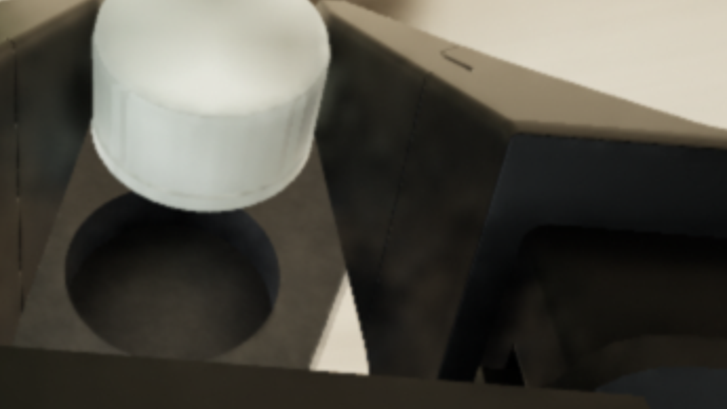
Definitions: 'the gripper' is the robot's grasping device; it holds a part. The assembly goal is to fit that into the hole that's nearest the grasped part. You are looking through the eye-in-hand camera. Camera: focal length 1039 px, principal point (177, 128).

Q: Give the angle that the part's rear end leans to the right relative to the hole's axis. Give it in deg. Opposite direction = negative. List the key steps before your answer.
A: Leading end at (201, 126)
10 mm back along its center line: (207, 78)
If it were straight, that would be at (206, 77)
The difference has a component of 0.2 px to the right
At about 7.13 px/mm, that's 0.2 / 7.13 = 0.0 mm
Its rear end leans asin(0.0 / 10) = 0° that way
So: 0

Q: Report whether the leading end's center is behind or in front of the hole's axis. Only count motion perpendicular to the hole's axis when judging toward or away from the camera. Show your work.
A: Leading end at (201, 126), hole at (172, 268)
Gap along the axis ≈ 33.1 mm
Pushed straight in, it lands at (188, 260)
Its miss has a component of 9.2 px away from the viewer
Scale that way ≈ 4.79 px/mm
Offset = 9.2 / 4.79 = 1.9 mm
So: Behind

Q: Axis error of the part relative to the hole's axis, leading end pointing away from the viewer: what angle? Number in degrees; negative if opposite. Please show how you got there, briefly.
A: Leading end at (201, 126)
10 mm back along its center line: (207, 78)
If it were straight, that would be at (206, 77)
The difference has a component of 0.9 px toward the viewer
At about 4.91 px/mm, that's 0.9 / 4.91 = 0.2 mm
Its rear end leans asin(0.2 / 10) = 1° that way, so its leading end points away from the viewer
So: 1
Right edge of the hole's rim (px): (280, 278)
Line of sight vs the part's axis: 43 deg
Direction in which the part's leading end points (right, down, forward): [-0.06, 0.68, 0.74]
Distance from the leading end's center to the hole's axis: 3.1 mm
